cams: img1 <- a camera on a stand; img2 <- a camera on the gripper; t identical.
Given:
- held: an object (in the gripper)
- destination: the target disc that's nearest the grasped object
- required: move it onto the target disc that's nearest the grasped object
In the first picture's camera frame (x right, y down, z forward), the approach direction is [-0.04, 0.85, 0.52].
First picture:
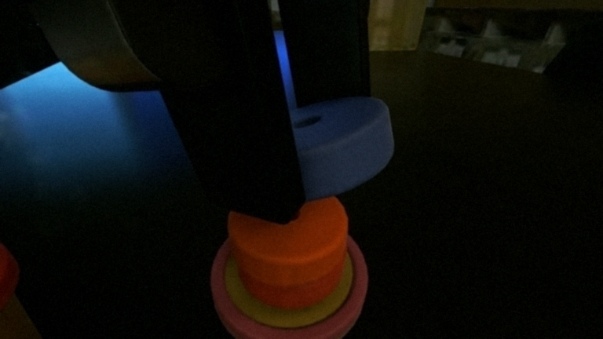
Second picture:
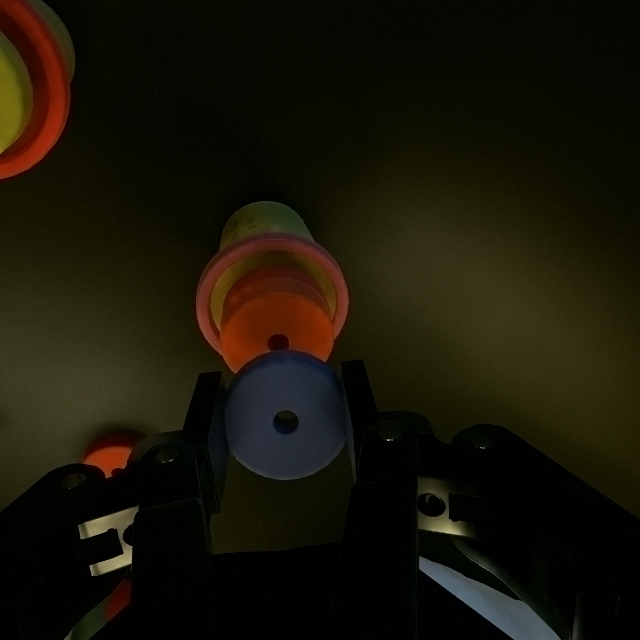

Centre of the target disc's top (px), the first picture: (288, 212)
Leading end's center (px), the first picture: (318, 162)
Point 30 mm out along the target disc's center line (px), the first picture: (290, 120)
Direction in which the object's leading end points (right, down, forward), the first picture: [0.29, 0.86, 0.41]
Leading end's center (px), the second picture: (286, 407)
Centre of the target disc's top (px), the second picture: (278, 343)
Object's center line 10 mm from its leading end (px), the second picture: (285, 420)
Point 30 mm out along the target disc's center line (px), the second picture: (288, 404)
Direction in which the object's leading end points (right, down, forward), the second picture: [-0.05, -0.23, 0.97]
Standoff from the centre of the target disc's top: 21.0 mm
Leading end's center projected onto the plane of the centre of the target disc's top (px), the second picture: (279, 365)
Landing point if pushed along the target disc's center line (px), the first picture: (313, 224)

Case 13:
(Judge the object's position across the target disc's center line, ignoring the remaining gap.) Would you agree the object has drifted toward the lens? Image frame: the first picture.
Yes

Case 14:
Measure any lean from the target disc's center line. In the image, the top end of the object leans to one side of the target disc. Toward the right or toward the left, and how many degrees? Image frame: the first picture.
Toward the left, 19°

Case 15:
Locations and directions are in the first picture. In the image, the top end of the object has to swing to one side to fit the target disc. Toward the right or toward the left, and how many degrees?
Toward the right, 19°

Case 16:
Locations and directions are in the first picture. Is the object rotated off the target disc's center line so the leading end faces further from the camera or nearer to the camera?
Nearer

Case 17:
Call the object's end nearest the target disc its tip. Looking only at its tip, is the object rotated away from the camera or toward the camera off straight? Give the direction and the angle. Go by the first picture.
Toward the camera, 5°

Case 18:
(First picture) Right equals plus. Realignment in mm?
-7.6 mm

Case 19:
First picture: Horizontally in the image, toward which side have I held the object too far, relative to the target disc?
The right.
